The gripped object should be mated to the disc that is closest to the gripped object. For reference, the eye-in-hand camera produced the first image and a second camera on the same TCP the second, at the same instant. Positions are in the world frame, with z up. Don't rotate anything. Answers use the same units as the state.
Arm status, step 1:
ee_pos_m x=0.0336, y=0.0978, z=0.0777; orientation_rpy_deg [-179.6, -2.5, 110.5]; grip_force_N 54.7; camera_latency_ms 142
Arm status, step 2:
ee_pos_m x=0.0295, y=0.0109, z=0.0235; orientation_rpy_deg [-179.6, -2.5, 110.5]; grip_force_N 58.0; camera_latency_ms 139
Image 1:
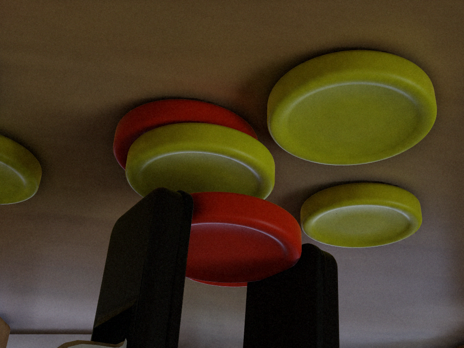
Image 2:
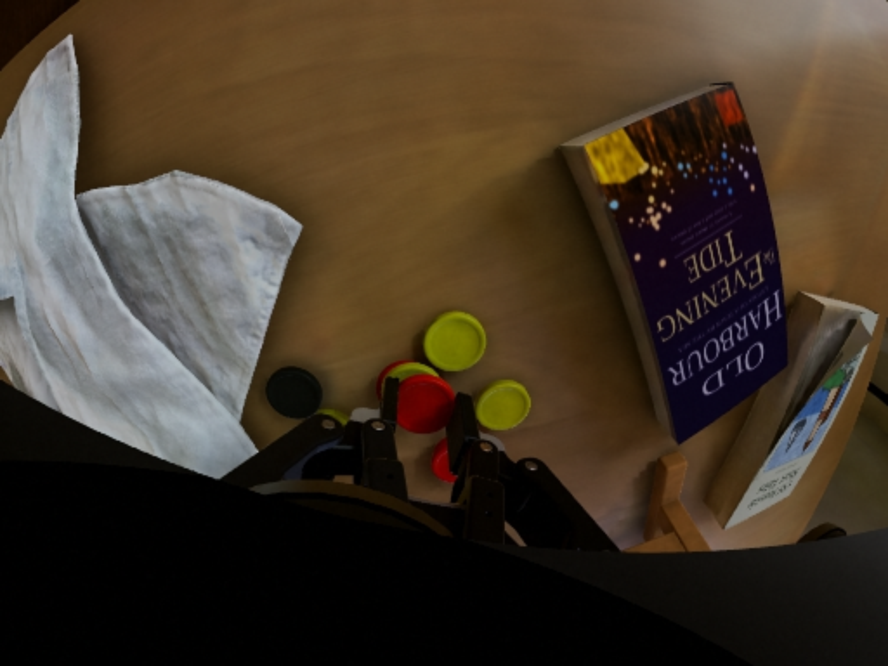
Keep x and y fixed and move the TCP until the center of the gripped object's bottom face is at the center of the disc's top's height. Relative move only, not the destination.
x=0.0000, y=0.0000, z=-0.0100
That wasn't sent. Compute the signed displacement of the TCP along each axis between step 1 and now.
x=-0.0041, y=-0.0869, z=-0.0542
